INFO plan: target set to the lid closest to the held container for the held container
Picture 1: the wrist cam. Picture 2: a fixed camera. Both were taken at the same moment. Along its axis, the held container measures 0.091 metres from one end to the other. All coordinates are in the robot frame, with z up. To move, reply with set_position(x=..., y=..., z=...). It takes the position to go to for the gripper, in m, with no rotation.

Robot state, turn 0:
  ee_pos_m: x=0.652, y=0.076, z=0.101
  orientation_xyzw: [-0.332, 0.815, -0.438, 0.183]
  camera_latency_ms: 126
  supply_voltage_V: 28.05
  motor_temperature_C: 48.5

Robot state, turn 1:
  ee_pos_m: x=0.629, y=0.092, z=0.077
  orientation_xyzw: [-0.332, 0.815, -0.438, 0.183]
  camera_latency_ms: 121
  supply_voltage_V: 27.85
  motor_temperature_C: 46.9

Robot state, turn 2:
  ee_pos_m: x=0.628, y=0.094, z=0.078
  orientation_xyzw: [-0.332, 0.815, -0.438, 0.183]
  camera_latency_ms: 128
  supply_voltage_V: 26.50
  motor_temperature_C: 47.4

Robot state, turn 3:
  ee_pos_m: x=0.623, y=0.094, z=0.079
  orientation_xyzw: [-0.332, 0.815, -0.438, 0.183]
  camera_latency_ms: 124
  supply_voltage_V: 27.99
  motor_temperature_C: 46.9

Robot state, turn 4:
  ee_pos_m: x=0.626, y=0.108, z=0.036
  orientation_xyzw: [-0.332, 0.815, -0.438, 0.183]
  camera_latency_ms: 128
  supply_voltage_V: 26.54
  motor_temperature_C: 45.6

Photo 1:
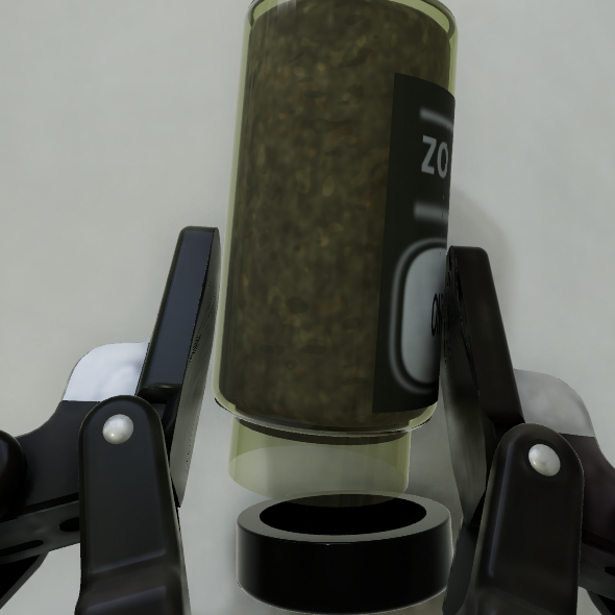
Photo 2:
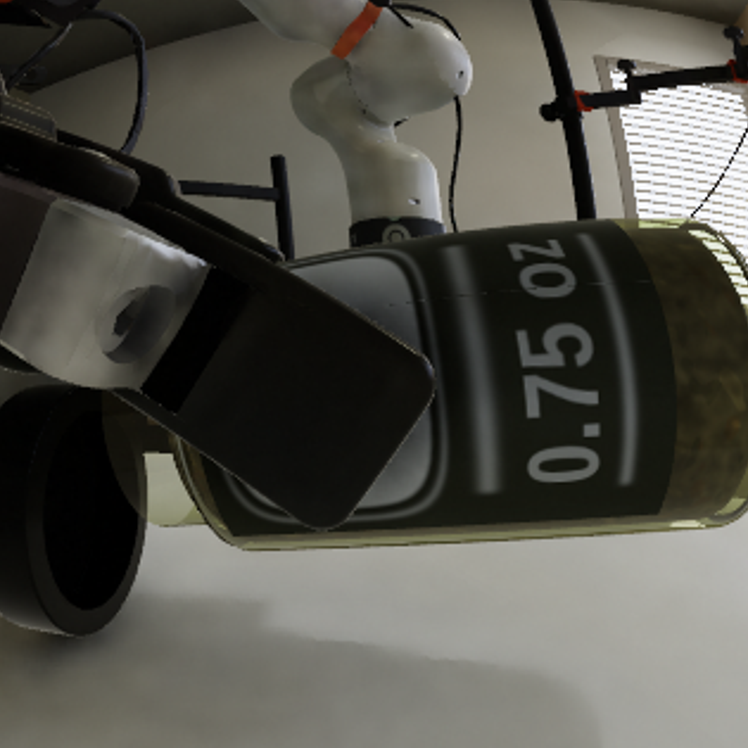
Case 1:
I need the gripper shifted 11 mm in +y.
set_position(x=0.626, y=0.119, z=0.036)
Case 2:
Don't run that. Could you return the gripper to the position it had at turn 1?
set_position(x=0.629, y=0.092, z=0.077)
